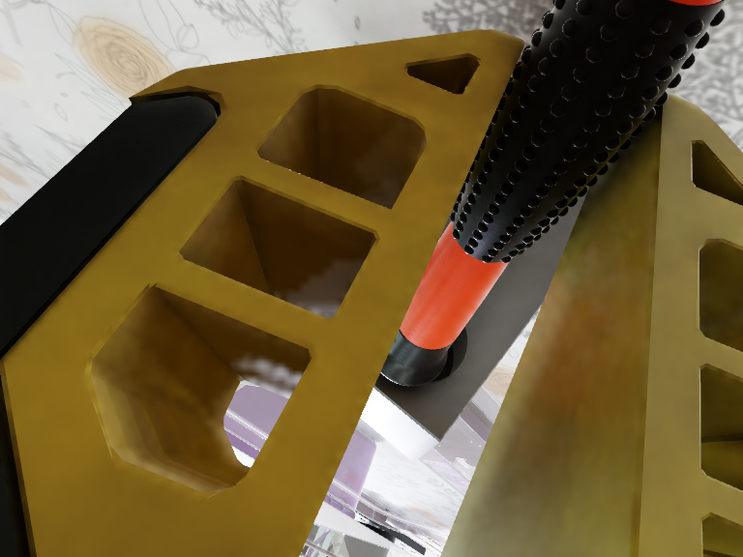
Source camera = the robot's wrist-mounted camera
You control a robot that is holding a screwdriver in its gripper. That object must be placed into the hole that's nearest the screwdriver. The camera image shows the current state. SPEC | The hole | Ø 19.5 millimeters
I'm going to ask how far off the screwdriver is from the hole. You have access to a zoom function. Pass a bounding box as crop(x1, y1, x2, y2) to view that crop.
crop(250, 220, 540, 510)
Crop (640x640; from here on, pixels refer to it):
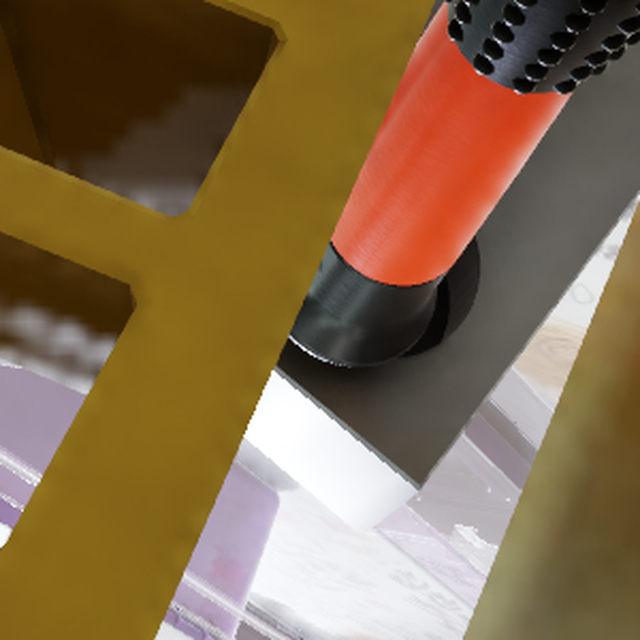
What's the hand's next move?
Swing the screwdriver's rear end 2 degrees left and 2 degrees toward the bottom of the picture, pivoting on its leading end. Shift the screwdriver 3 mm right and 4 mm toward the top of the picture. Then slide it straight in.
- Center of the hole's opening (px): (379, 257)
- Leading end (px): (347, 287)
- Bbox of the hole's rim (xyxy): [276, 161, 480, 358]
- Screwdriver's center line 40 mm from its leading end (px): (482, 84)
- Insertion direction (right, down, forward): [-0.14, 0.41, 0.90]
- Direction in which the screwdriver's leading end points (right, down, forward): [-0.18, 0.44, 0.88]
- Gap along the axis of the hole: 1 mm
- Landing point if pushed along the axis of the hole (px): (344, 292)
